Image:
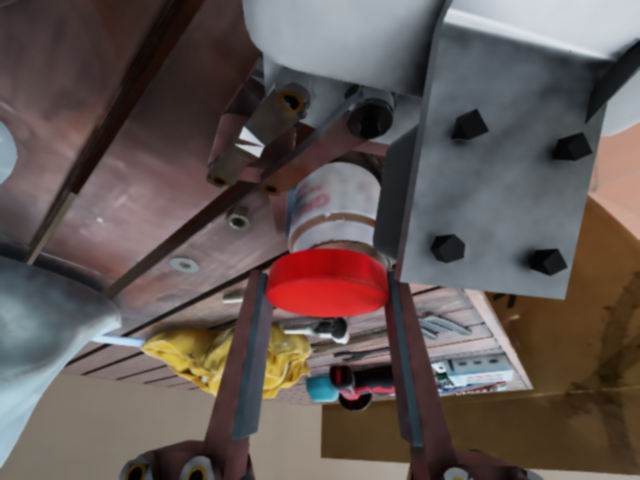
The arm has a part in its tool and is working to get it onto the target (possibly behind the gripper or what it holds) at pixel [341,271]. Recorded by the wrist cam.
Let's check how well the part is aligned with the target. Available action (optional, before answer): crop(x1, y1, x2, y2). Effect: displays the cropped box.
crop(250, 190, 460, 400)
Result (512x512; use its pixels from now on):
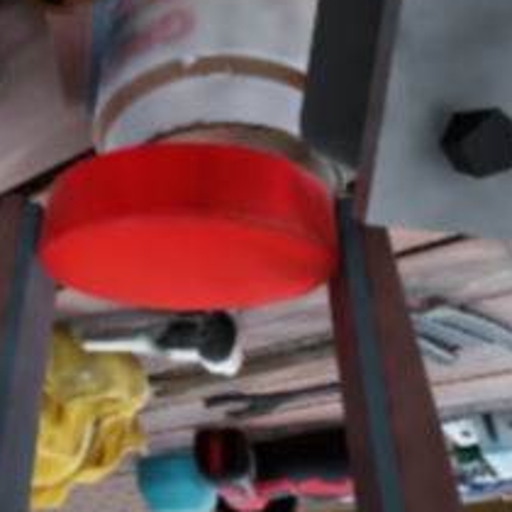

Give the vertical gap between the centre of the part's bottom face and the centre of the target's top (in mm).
5 mm

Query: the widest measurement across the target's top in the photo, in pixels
244 px

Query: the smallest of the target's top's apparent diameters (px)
131 px

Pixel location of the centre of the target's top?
[222, 199]

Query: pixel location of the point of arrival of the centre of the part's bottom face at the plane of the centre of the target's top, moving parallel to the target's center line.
[187, 188]

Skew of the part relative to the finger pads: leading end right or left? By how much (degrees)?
0°

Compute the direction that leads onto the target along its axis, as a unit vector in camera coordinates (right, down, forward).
[0.01, -0.77, 0.64]

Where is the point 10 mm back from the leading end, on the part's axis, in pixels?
[187, 259]

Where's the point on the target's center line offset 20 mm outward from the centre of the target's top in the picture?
[227, 289]

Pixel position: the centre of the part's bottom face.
[188, 211]

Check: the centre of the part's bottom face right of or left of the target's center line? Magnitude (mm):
left, 7 mm

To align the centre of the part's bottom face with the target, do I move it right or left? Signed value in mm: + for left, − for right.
-7

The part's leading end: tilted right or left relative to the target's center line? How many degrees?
right, 1°

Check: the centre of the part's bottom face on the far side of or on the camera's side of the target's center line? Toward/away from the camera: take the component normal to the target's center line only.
camera's side

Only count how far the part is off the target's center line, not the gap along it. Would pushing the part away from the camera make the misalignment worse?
No

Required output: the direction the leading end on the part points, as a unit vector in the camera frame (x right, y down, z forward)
[0.02, -0.85, 0.53]

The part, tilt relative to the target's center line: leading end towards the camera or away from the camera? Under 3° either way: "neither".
towards

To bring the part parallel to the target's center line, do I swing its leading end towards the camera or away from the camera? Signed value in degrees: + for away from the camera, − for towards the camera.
+7
